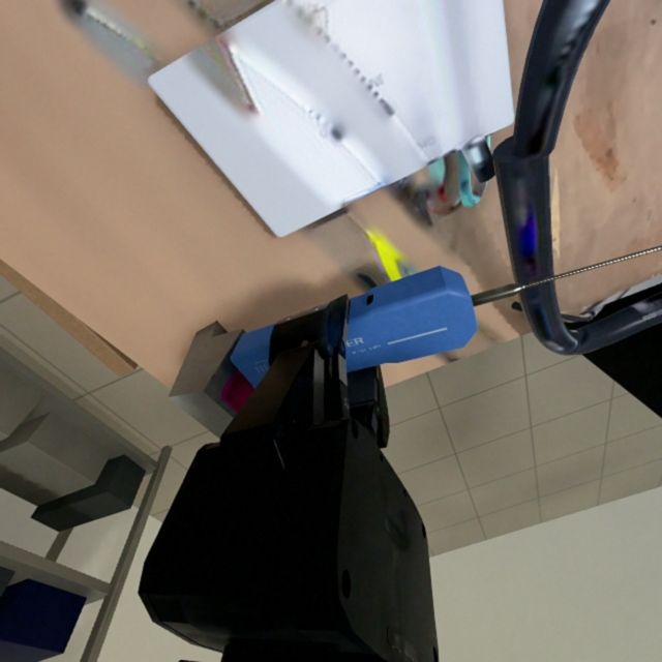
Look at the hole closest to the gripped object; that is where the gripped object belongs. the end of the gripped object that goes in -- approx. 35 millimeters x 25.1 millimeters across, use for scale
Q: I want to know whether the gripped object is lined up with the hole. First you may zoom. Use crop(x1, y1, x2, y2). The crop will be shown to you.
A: crop(120, 200, 450, 530)
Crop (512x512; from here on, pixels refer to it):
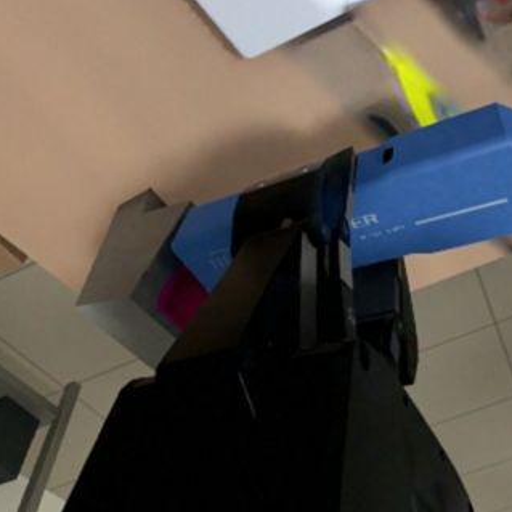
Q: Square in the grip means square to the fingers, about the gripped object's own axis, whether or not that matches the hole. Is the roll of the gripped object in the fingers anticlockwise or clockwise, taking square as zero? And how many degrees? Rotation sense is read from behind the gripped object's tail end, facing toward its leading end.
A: 0°
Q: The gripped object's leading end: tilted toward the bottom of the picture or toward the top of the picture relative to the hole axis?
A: Down
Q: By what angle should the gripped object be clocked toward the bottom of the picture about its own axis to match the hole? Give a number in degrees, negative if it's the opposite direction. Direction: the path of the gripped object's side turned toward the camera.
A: 1
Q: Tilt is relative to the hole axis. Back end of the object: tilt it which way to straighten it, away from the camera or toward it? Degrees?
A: Toward the camera, 8°
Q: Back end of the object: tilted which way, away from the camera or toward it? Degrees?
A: Away from the camera, 8°
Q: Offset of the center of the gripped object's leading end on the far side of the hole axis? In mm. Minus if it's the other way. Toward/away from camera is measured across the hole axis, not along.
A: -2.7
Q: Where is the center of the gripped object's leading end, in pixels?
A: (201, 255)
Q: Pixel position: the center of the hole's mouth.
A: (204, 305)
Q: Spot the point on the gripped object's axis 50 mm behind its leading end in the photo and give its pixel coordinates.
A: (305, 225)
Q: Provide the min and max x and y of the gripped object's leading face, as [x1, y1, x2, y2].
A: [167, 209, 229, 301]
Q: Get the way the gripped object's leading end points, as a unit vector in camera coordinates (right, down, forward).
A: [-0.90, 0.26, 0.36]
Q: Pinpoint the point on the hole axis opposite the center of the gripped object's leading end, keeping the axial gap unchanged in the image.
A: (212, 304)
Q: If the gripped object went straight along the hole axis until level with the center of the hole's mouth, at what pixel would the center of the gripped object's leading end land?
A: (192, 256)
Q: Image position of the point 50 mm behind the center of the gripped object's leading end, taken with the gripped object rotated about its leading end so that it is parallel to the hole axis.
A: (298, 235)
